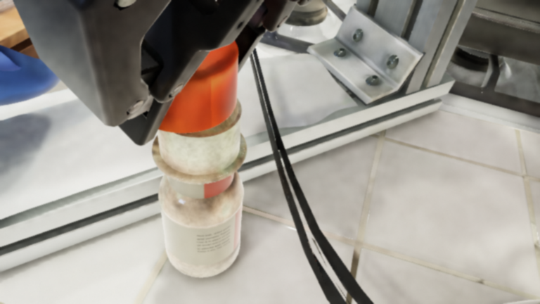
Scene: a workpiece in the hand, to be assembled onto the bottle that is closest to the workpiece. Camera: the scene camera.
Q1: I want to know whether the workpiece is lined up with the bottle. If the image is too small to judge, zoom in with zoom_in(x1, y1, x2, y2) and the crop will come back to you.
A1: zoom_in(90, 40, 270, 220)
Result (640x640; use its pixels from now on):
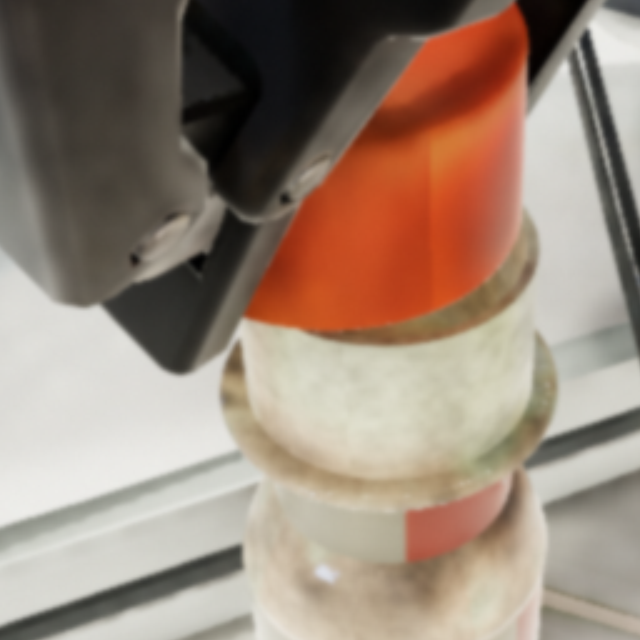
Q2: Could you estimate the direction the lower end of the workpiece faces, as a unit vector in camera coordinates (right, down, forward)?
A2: [-0.08, 0.71, 0.70]
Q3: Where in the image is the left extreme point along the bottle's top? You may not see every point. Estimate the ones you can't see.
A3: x=228, y=246
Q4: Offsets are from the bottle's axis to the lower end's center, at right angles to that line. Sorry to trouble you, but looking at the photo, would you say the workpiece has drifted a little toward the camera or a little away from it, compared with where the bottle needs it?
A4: toward
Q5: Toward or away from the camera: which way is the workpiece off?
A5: Toward the camera
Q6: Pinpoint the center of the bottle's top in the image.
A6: x=387, y=242
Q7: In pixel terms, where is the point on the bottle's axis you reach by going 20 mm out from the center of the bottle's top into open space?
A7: x=382, y=106
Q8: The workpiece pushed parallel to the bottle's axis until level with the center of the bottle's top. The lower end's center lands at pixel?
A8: x=342, y=269
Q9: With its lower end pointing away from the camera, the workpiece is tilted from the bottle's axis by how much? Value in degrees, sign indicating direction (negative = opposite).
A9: 0
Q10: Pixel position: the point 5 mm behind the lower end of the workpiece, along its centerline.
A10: x=336, y=175
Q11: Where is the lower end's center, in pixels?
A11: x=338, y=209
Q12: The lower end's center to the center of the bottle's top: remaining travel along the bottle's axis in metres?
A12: 0.0091 m
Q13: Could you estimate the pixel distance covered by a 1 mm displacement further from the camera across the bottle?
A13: 5.1
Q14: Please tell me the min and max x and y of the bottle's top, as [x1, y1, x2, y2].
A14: [230, 152, 538, 345]
